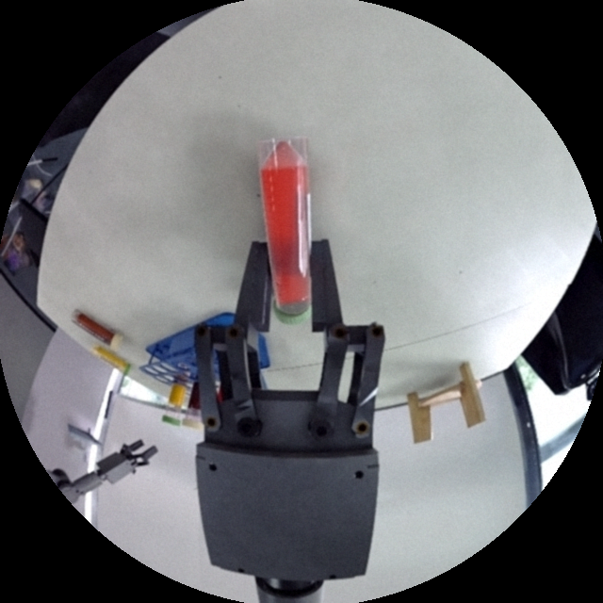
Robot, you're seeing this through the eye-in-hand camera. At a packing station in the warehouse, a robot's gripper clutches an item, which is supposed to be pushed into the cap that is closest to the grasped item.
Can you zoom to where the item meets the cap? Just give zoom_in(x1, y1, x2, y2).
zoom_in(190, 150, 440, 400)
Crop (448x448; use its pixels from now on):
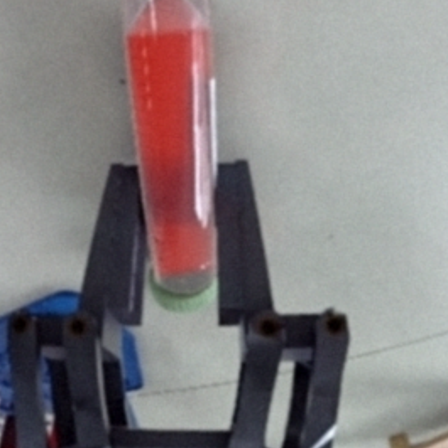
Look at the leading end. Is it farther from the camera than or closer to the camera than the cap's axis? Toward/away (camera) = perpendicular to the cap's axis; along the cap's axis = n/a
closer
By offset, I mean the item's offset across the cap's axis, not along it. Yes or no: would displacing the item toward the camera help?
No
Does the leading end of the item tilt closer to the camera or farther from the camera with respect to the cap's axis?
closer
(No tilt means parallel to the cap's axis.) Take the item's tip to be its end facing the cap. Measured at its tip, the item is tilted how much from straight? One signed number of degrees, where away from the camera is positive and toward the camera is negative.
-4°
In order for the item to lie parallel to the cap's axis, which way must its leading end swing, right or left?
right
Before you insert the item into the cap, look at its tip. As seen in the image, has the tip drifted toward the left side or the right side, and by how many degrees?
The left side, 5 degrees
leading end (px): (185, 272)
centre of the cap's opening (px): (182, 273)
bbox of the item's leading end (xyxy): [154, 252, 217, 294]
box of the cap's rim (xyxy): [154, 253, 210, 294]
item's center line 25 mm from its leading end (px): (182, 224)
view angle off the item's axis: 48°
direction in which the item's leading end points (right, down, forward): [0.04, 0.75, 0.66]
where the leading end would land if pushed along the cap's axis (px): (190, 294)
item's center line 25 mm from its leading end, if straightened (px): (177, 228)
